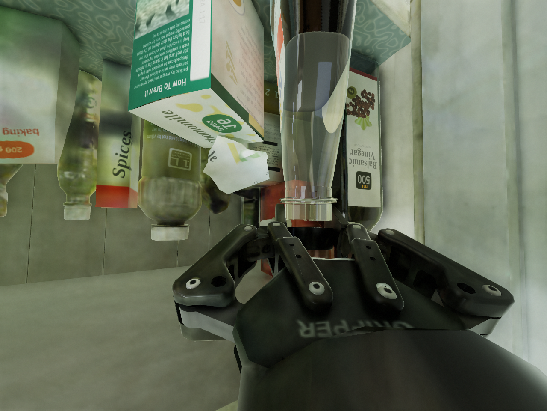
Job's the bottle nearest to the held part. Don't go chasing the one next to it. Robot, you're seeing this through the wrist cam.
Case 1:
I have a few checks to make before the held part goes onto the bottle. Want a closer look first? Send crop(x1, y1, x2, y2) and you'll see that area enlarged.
crop(260, 180, 360, 280)
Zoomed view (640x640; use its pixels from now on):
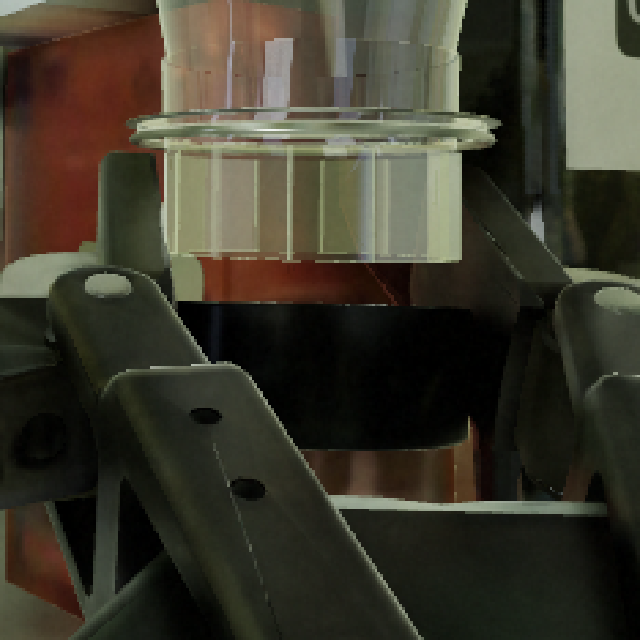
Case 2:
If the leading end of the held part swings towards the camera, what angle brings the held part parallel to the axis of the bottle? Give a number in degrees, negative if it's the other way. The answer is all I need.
+4
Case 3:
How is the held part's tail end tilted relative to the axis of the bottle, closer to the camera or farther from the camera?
Closer
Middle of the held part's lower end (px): [302, 304]
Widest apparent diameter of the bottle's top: 294 px
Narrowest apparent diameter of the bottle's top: 8 px
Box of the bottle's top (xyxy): [162, 251, 456, 262]
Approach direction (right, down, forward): [0.02, -1.00, 0.04]
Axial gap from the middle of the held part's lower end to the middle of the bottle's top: 6.3 mm
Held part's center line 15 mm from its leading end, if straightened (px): [301, 425]
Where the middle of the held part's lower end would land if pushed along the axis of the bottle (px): [303, 254]
